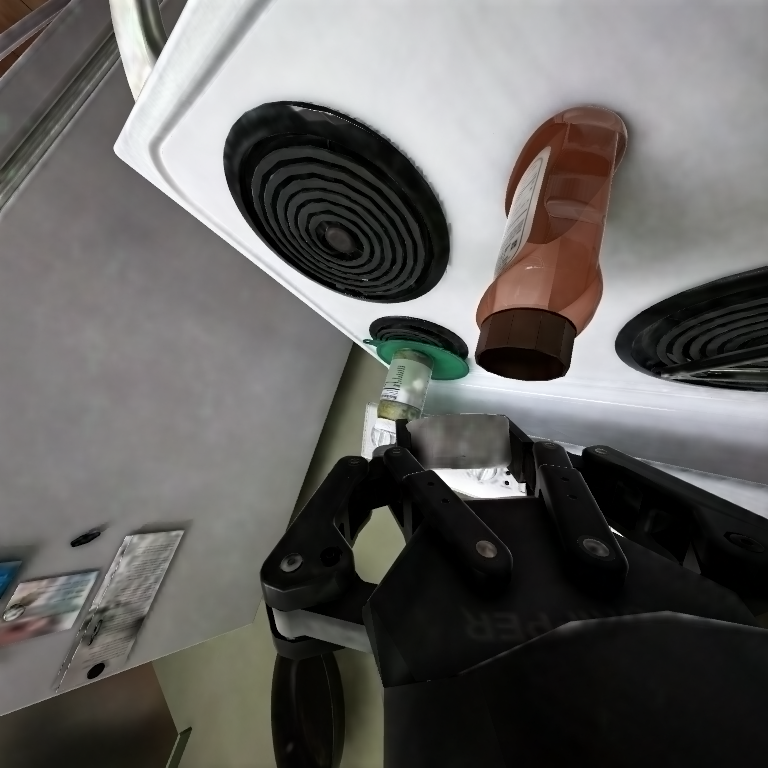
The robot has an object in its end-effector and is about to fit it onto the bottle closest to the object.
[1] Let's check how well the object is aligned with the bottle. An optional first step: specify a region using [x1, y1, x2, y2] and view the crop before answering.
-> [330, 280, 620, 570]
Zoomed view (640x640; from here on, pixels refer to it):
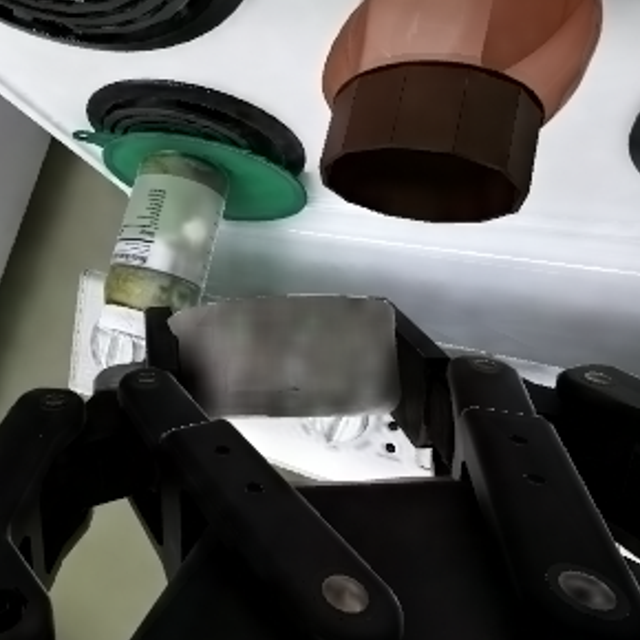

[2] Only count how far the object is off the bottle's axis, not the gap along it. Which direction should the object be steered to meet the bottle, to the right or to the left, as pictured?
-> It should be steered to the right.

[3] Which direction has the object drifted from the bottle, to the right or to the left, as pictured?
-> It has drifted to the left.

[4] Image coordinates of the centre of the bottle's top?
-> [415, 188]

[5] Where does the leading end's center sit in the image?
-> [275, 316]

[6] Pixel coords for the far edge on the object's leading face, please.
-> [279, 331]

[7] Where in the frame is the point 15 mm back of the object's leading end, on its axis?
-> [281, 377]

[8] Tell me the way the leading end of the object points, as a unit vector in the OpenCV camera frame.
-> [-0.02, -0.95, 0.31]

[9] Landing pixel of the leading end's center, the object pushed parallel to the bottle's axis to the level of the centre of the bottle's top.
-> [313, 168]
